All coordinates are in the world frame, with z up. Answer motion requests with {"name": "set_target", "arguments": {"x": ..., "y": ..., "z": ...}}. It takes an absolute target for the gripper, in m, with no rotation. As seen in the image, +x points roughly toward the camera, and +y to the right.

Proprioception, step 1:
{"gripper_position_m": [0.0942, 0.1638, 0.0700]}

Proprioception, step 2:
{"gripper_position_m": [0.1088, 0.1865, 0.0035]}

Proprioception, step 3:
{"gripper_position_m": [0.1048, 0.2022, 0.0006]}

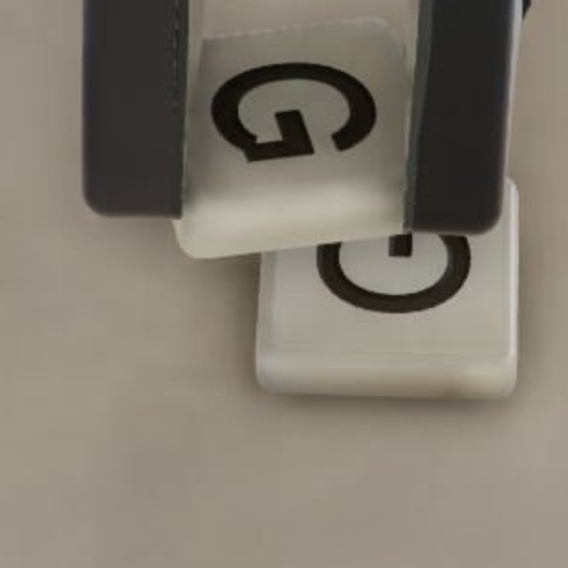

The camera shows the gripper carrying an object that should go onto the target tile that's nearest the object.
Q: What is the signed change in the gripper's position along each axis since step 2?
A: [-0.0040, 0.0157, -0.0029]
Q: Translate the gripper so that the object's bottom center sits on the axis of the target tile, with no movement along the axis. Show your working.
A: Now at [0.1048, 0.2022, 0.0006]
Move by [-0.0027, 0.0074, 0.0000]
x: 0.1048 - 0.0027 = 0.1021
y: 0.2022 + 0.0074 = 0.2096
z: 0.0006 + 0.0000 = 0.0006
=> {"name": "set_target", "arguments": {"x": 0.1021, "y": 0.2096, "z": 0.0006}}
